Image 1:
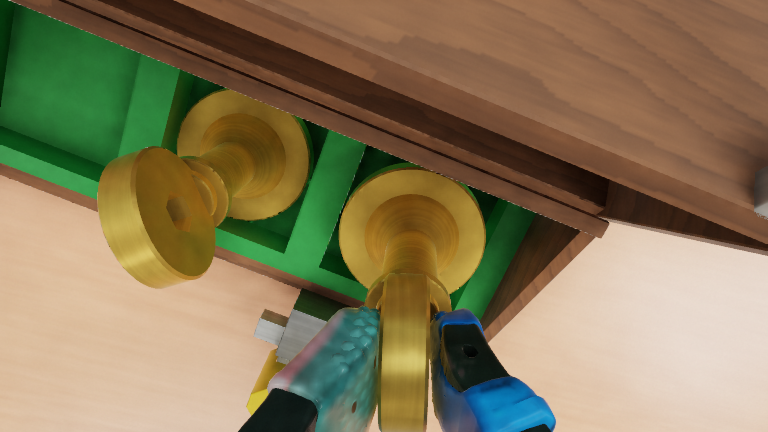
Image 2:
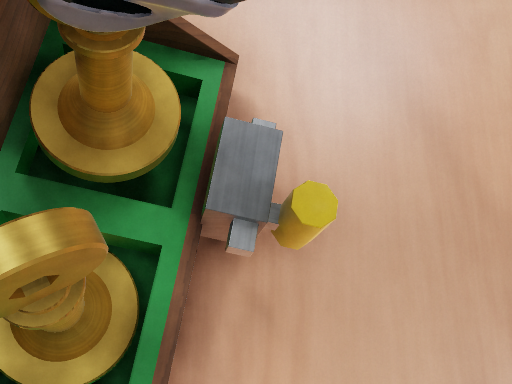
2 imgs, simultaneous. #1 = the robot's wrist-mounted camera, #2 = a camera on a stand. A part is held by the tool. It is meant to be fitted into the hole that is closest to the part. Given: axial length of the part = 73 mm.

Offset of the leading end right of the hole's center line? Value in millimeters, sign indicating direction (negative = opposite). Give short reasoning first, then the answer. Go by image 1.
Leading end at (412, 230), hole at (412, 231)
Gap along the axis ≈ 4.2 mm
Pushed straight in, it lands at (412, 225)
Its miss has a component of 0.4 px left
Scale that way ≈ 3.46 px/mm
Offset = 0.4 / 3.46 = 0.1 mm
Answer: -0.1

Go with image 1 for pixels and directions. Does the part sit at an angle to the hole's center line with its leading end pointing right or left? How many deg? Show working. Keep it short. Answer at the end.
Leading end at (412, 230)
50 mm back along its center line: (406, 325)
If it were straight, that would be at (407, 321)
The difference has a component of 0.3 px left
At about 5.11 px/mm, that's 0.3 / 5.11 = 0.1 mm
Its rear end leans asin(0.1 / 50) = 0° that way
Answer: 0°

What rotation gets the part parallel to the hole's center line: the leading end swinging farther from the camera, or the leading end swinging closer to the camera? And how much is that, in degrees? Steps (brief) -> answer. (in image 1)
If it were straight, the part would be seen about 21° from end-on
It's seen about 22° from end-on
Its rear end leans 22 - 21 = 1° farther from the camera, so its leading end points closer to the camera
Answer: Farther, 1°
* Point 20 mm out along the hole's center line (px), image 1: (411, 259)
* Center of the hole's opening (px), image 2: (115, 123)
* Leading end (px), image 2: (107, 117)
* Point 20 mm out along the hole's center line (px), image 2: (112, 87)
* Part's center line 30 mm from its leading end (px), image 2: (104, 56)
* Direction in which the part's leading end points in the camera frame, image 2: [-0.22, 0.34, 0.91]
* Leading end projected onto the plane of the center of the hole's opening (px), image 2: (108, 123)

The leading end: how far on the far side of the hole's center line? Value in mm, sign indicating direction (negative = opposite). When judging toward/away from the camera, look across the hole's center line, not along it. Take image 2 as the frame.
-0.1
